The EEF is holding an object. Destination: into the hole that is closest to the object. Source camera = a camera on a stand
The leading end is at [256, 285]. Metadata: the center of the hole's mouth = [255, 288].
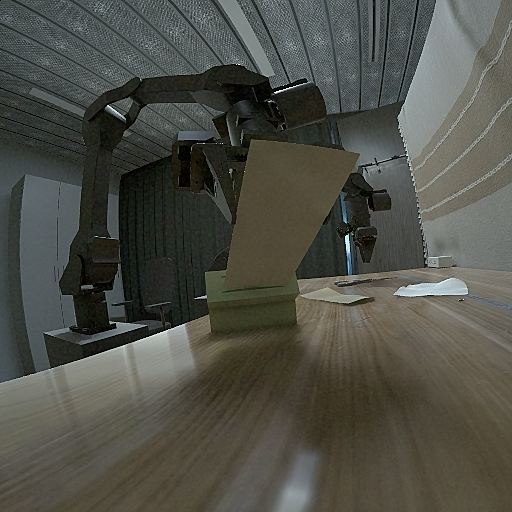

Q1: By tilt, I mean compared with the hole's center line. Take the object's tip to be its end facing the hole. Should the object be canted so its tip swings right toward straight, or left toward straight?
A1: Right
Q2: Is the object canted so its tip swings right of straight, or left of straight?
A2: Left
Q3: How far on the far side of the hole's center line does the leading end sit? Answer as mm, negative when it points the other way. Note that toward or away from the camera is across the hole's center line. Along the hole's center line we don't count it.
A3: -1
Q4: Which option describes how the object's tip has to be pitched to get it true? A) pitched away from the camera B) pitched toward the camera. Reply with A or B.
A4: A
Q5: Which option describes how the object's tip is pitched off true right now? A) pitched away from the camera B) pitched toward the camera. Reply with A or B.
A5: B
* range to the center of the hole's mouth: 32.0 cm
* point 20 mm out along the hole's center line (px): [257, 282]
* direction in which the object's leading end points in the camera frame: [-0.18, 0.56, 0.81]
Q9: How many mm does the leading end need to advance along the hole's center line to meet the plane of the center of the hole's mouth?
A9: Can't tell exactly at this size: about 0 to 17 mm. A closer look would help.
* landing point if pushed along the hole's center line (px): [255, 288]
